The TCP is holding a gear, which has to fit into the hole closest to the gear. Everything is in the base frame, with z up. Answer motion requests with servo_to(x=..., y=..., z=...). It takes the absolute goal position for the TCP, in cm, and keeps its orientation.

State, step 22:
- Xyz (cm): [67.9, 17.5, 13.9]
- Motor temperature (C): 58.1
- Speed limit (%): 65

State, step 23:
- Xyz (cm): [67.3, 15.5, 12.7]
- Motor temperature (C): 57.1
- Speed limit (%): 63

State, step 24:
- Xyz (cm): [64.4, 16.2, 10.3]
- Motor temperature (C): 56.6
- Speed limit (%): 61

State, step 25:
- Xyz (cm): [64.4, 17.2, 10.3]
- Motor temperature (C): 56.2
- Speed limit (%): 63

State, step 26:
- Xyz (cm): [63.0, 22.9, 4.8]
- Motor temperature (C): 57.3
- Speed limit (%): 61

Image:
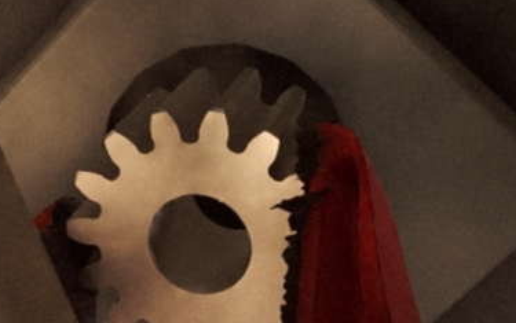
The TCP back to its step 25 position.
servo_to(x=64.4, y=17.2, z=10.3)

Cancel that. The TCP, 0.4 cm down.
servo_to(x=63.0, y=22.9, z=4.4)
